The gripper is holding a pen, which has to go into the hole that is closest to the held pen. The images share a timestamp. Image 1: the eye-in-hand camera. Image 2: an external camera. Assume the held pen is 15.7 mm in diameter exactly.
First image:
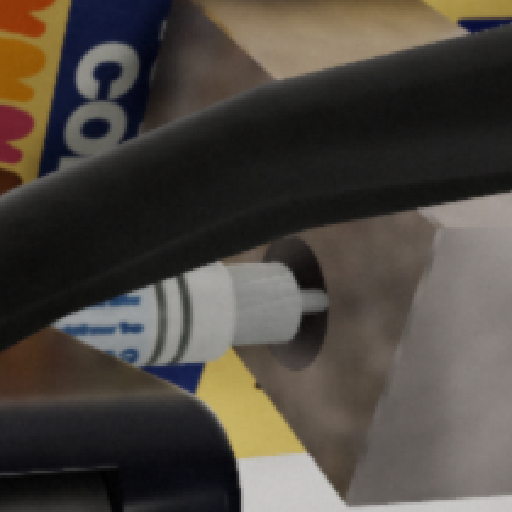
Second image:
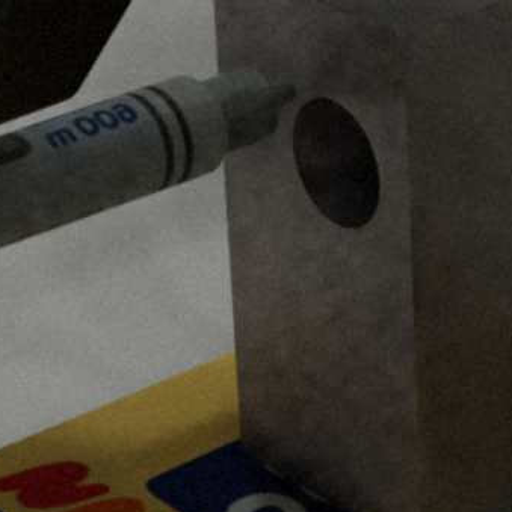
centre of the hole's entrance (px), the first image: (290, 302)
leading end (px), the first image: (327, 300)
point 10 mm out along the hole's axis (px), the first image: (233, 303)
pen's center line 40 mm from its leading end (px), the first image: (77, 313)
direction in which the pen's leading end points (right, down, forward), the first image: [0.96, -0.01, 0.28]
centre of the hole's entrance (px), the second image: (335, 163)
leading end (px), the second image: (293, 90)
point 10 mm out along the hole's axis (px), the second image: (285, 182)
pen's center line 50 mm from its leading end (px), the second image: (34, 179)
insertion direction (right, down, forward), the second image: [0.77, -0.31, 0.56]
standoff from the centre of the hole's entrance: 0.0016 m
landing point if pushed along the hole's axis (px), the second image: (301, 87)
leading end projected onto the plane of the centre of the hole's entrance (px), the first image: (336, 299)

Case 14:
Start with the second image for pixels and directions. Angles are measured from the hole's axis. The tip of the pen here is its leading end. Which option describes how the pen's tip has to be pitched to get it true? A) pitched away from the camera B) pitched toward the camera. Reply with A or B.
B

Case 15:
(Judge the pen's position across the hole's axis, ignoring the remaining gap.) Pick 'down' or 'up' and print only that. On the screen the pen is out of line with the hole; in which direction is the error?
up

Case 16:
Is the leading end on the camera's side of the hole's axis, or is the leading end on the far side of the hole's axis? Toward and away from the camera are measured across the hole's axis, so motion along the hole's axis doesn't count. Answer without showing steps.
far side

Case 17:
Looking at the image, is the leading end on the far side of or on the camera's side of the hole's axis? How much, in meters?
far side, 0.0016 m

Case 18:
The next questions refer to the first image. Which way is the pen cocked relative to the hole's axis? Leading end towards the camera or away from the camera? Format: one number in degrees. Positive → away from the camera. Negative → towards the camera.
0

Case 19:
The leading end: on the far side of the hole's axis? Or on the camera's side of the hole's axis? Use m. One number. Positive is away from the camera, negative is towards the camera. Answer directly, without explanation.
-0.0131
